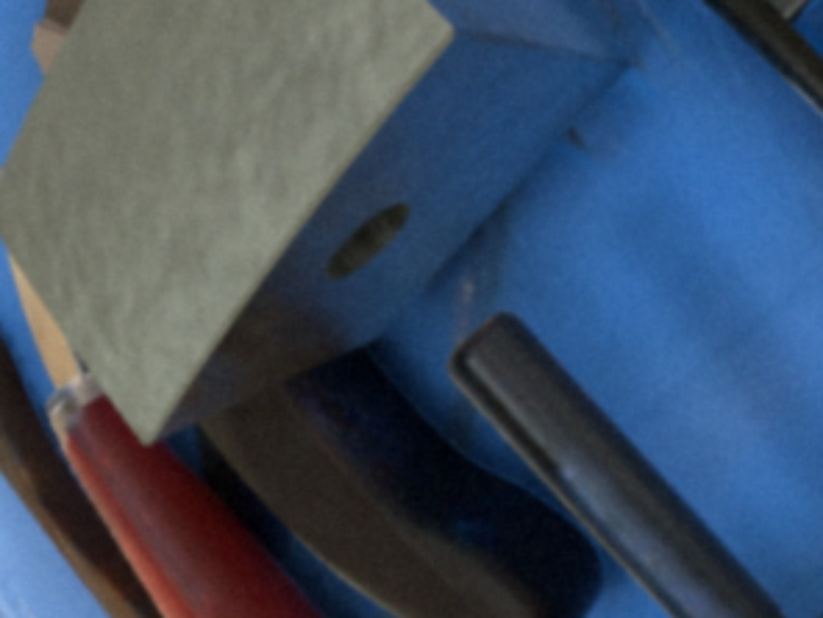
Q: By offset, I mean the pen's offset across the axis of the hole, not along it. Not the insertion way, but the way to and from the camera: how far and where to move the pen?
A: 7.5 mm closer to the camera

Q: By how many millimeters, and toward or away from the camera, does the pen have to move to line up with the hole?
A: 7.5 mm toward the camera.

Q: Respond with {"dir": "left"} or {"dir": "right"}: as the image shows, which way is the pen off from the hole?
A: {"dir": "right"}

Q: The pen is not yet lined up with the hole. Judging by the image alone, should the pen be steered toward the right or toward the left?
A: Toward the left

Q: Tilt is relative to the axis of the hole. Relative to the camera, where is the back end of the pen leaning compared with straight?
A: Away from the camera

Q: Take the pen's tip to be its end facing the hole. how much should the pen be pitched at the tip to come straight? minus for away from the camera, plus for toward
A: -7°
